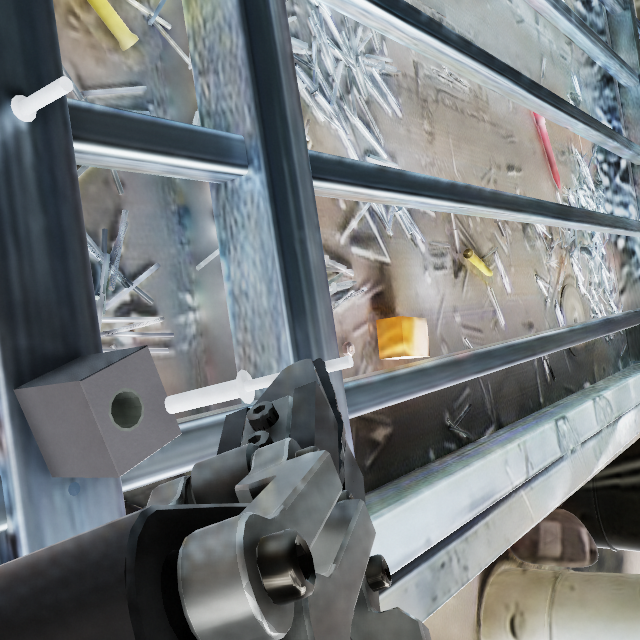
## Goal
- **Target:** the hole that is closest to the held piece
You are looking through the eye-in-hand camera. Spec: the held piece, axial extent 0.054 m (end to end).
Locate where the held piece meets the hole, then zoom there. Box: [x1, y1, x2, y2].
[50, 270, 300, 520]
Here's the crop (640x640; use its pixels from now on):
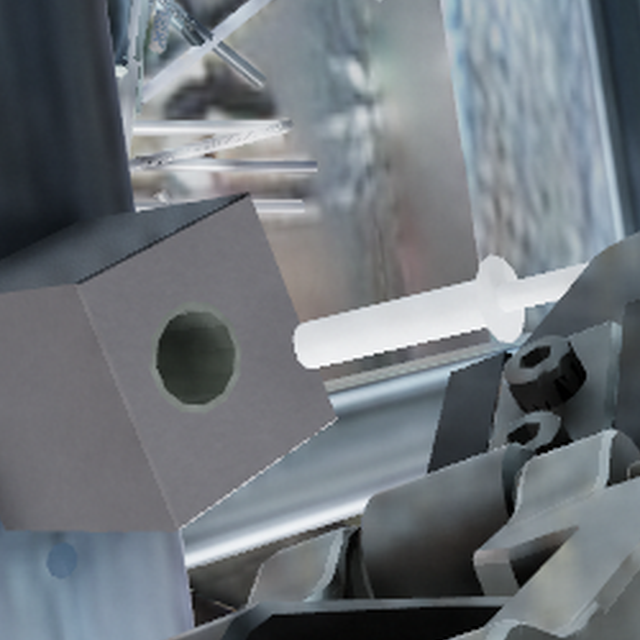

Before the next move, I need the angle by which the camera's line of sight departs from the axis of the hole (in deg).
38

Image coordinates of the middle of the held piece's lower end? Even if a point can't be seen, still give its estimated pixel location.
(308, 345)

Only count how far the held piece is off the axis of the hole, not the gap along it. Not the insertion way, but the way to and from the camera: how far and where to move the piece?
4.2 mm farther from the camera

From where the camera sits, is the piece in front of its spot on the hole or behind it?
in front

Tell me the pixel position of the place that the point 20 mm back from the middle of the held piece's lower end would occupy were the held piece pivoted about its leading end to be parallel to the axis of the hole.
(443, 333)

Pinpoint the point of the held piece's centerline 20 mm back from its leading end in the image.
(466, 306)

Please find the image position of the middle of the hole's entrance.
(196, 357)

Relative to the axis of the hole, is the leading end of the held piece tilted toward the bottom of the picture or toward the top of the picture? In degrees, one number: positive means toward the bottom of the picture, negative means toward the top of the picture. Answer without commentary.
7

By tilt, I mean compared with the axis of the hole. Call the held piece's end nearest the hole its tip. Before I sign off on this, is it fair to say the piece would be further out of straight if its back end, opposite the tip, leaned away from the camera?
Yes

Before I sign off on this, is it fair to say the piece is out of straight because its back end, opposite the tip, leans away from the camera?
Yes

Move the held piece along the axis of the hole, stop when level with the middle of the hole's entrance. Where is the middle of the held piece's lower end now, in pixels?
(165, 358)

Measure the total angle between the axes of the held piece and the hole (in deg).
14
